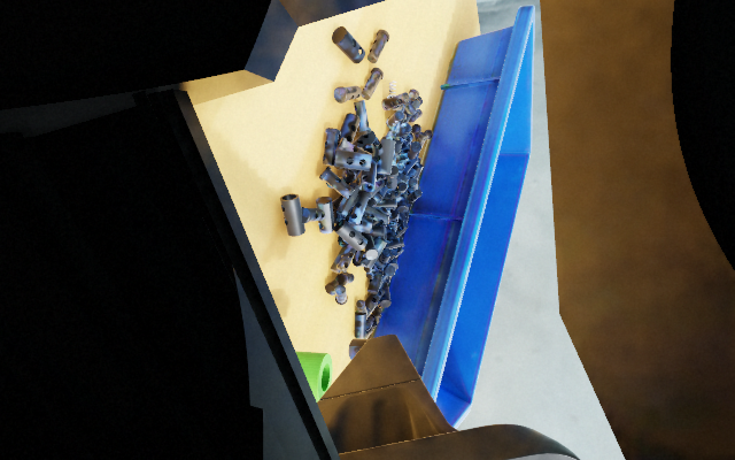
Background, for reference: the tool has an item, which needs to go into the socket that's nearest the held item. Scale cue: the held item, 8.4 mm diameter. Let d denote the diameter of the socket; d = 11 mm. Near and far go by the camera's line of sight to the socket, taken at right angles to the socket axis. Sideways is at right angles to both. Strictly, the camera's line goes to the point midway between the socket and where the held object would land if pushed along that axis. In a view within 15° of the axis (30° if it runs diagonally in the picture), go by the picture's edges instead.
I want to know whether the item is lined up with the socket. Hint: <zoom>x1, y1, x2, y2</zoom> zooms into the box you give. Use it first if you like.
<zoom>270, 260, 420, 410</zoom>
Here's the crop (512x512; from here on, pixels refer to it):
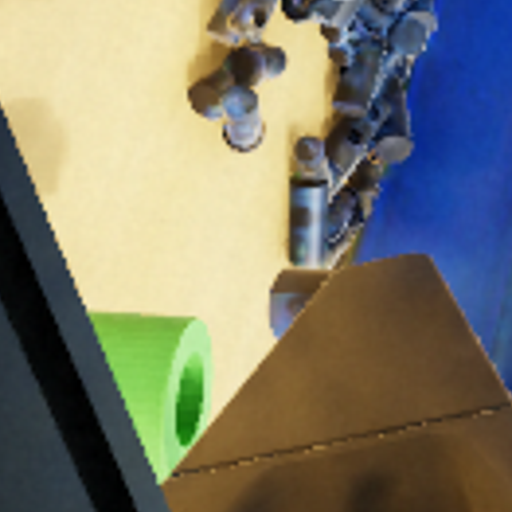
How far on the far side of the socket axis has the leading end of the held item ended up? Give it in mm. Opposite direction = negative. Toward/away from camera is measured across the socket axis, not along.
-12.9
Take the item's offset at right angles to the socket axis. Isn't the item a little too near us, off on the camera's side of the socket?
Yes
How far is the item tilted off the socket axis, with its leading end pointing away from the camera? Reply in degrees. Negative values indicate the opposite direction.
14
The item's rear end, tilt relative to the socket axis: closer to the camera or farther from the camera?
Closer
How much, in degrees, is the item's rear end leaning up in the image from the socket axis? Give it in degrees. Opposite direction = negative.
-1
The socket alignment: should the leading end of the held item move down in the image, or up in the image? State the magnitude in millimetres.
Down, 11.1 mm
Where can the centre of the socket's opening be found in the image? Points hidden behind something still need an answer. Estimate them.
(190, 398)
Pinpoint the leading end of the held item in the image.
(283, 304)
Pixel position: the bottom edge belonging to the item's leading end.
(279, 344)
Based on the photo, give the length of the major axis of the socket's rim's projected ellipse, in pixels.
97 px
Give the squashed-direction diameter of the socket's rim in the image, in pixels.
26 px
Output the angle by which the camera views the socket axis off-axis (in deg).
72°
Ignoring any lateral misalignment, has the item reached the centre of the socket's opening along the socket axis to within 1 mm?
No
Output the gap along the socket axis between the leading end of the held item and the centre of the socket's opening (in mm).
14.2 mm
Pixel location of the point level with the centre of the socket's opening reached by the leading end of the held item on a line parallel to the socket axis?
(168, 297)
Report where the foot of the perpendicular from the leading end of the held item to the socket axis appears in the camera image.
(300, 407)
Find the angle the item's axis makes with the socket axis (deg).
14°
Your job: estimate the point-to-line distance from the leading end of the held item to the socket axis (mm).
17.1 mm
